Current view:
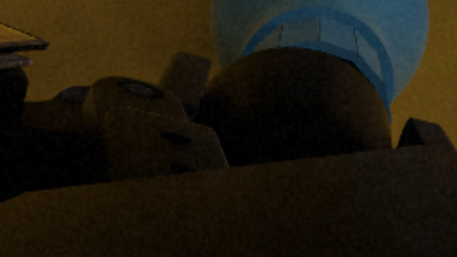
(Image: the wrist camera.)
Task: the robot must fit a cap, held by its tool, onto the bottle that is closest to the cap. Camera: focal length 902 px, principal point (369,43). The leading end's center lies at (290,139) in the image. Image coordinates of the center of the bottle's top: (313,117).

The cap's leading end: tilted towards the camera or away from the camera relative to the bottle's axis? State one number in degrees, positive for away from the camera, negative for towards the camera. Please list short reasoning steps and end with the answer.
Leading end at (290,139)
10 mm back along its center line: (287,165)
If it were straight, that would be at (288,158)
The difference has a component of 7.6 px away from the camera
At about 5.37 px/mm, that's 7.6 / 5.37 = 1.4 mm
Its rear end leans asin(1.4 / 10) = 8° that way, so its leading end points towards the camera
Answer: -8

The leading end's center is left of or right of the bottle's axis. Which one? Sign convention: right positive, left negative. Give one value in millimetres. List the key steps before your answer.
Leading end at (290,139), bottle at (313,117)
Gap along the axis ≈ 15.4 mm
Pushed straight on, it lands at (293,114)
Its miss has a component of 20.1 px left
Scale that way ≈ 4.93 px/mm
Offset = 20.1 / 4.93 = 4.1 mm
Answer: -4.1

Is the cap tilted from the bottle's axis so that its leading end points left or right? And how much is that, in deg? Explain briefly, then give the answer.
Leading end at (290,139)
10 mm back along its center line: (287,165)
If it were straight, that would be at (288,158)
The difference has a component of 0.5 px left
At about 5.7 px/mm, that's 0.5 / 5.7 = 0.1 mm
Its rear end leans asin(0.1 / 10) = 1° that way, so its leading end points right
Answer: right, 1°

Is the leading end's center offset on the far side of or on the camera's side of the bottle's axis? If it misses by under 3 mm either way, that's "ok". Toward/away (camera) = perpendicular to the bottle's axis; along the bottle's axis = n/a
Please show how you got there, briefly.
Leading end at (290,139), bottle at (313,117)
Gap along the axis ≈ 15.4 mm
Pushed straight on, it lands at (293,114)
Its miss has a component of 1.4 px towards the camera
Scale that way ≈ 4.7 px/mm
Offset = 1.4 / 4.7 = 0.3 mm
Answer: ok

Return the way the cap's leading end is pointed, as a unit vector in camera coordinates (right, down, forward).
[-0.03, -0.36, 0.93]

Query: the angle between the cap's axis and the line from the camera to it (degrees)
27°
